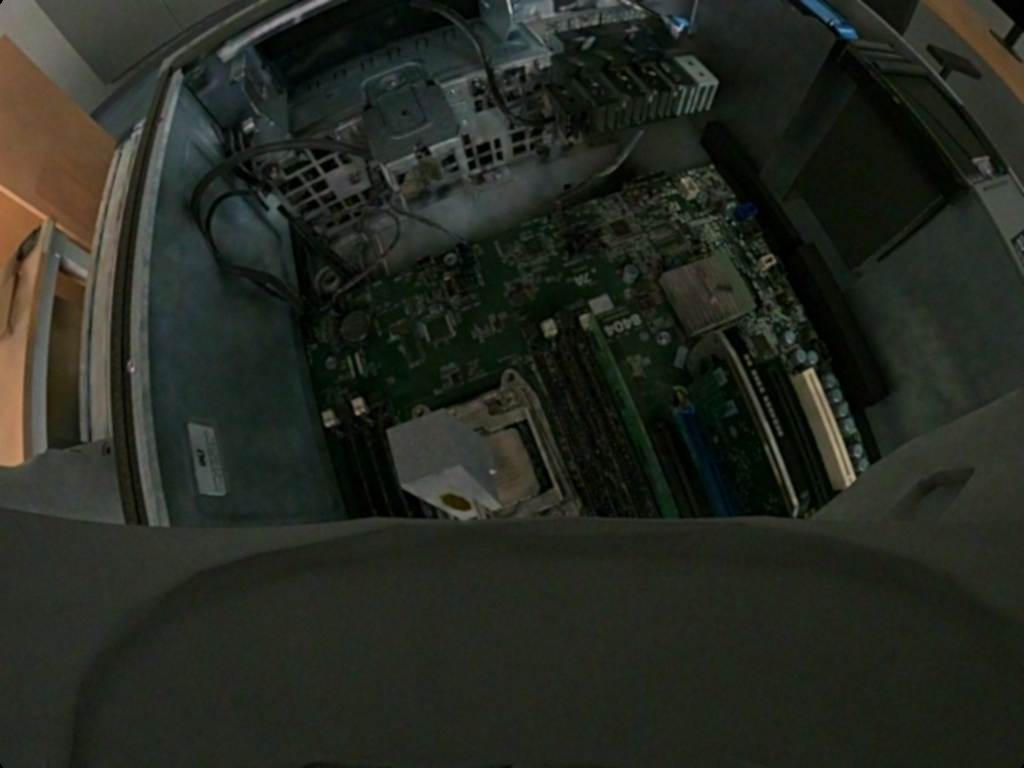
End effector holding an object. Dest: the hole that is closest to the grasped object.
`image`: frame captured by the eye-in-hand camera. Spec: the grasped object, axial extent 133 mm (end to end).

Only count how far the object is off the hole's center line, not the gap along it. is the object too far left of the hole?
no

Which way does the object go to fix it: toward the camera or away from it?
Away from the camera, 14 mm.

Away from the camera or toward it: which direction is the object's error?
Toward the camera.

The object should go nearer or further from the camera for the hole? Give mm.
Further, 14 mm.

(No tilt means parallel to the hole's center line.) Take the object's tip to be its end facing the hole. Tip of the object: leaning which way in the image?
Left

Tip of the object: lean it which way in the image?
Right
